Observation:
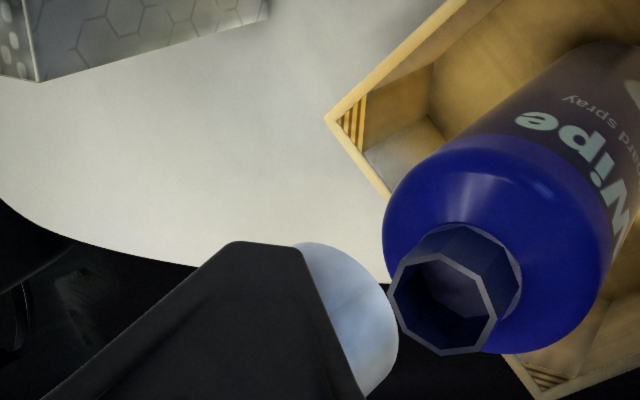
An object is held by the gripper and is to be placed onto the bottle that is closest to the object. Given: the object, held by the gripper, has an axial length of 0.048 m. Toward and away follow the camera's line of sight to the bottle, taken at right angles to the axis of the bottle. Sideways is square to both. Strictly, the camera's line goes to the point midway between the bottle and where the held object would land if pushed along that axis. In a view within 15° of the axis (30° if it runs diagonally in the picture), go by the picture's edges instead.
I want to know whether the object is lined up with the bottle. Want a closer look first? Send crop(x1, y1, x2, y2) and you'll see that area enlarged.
crop(290, 60, 630, 400)
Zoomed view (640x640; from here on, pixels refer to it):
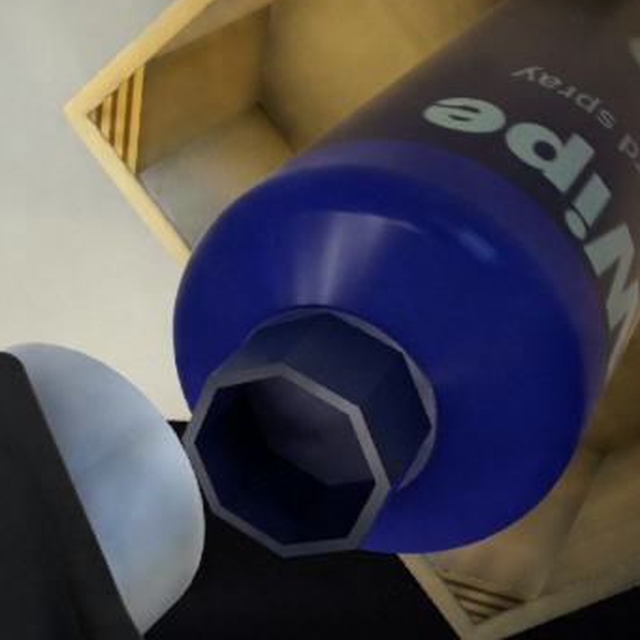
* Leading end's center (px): (71, 482)
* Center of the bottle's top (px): (281, 462)
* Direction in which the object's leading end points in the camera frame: [0.57, -0.31, 0.76]
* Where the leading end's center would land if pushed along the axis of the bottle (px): (186, 376)
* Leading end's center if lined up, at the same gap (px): (179, 583)
